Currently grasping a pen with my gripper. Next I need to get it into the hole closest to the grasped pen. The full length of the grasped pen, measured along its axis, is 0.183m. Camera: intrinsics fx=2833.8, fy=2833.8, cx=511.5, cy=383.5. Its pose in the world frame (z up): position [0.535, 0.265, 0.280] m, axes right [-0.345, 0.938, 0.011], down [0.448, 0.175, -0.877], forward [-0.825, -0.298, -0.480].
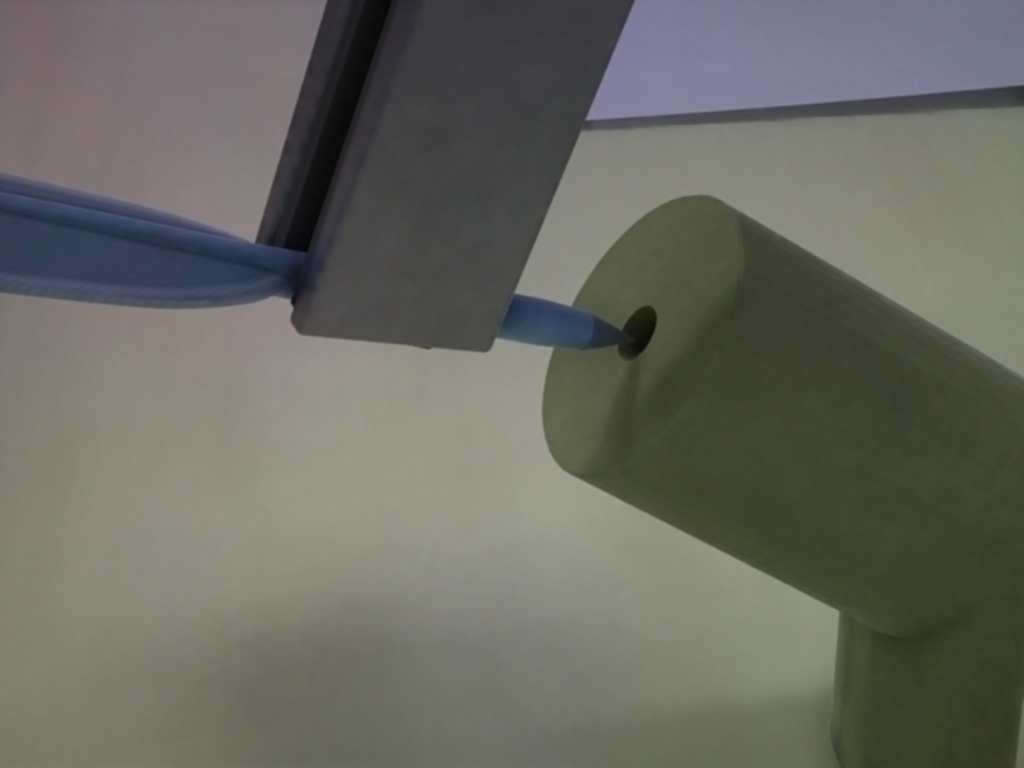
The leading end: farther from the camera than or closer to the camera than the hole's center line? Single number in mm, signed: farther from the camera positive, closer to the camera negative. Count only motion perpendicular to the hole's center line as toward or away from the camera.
-2.3
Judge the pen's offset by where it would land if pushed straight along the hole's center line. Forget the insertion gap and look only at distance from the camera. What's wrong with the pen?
Too close to the camera.
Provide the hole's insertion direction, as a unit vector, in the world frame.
[-0.47, 0.67, -0.57]
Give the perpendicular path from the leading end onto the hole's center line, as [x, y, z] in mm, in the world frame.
[-2.3, -1.2, 0.5]
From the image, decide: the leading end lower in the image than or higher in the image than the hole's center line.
Lower
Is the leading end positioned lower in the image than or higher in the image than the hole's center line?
Lower
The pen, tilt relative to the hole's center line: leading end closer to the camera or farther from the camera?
Farther
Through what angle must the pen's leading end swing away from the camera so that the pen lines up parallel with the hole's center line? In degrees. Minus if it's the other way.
-9
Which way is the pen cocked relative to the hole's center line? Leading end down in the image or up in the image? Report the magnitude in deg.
15° up
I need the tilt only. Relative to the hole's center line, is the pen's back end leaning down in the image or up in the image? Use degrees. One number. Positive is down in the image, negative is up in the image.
+15
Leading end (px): (632, 339)
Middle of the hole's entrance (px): (637, 333)
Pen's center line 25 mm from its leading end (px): (492, 314)
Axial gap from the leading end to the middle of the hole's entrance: 1.4 mm
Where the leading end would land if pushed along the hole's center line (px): (640, 343)
